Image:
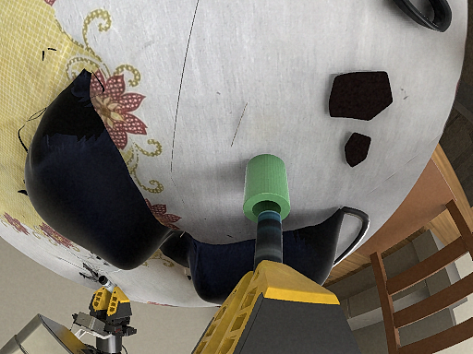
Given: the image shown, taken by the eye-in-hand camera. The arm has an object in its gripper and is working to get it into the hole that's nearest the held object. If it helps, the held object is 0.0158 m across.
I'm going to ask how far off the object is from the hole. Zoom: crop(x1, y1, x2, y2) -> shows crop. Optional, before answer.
crop(220, 180, 320, 280)
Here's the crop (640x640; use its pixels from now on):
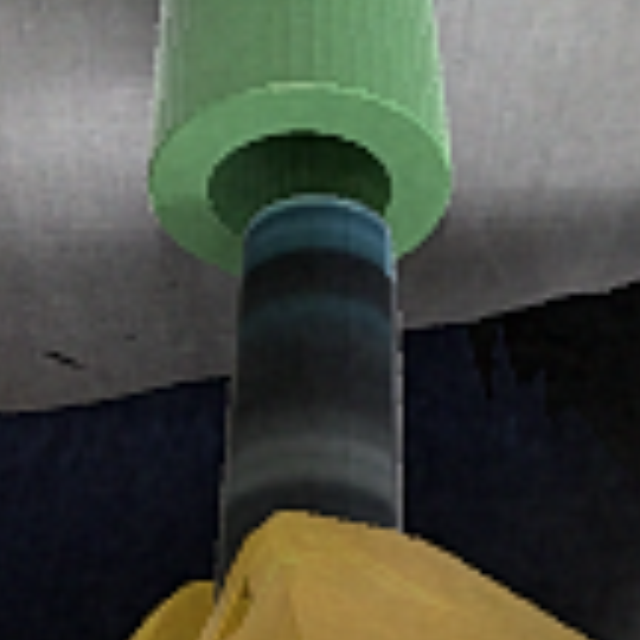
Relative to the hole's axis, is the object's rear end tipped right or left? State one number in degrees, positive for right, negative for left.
-1
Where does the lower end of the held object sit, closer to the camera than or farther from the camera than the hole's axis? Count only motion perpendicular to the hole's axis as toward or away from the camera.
Farther
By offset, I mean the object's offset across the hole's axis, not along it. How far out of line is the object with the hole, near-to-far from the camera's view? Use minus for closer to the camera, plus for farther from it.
+5.0 mm
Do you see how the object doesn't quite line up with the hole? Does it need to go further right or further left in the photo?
It needs to go further left.
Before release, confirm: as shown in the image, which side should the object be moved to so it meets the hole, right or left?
Left
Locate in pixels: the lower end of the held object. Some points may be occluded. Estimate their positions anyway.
x=317, y=241
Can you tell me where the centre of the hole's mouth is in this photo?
x=299, y=193
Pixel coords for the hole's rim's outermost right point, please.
x=392, y=190
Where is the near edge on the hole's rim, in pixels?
x=298, y=130
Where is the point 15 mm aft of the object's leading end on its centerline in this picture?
x=315, y=366
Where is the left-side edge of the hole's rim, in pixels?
x=207, y=194
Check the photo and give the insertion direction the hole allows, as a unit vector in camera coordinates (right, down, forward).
[0.08, -0.67, 0.74]
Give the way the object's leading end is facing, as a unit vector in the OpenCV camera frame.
[0.10, -0.67, 0.73]
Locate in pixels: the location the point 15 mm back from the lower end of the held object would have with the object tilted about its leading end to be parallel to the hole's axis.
x=319, y=365
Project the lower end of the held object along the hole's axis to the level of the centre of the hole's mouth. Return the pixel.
x=317, y=224
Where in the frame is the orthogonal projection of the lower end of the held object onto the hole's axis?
x=300, y=210
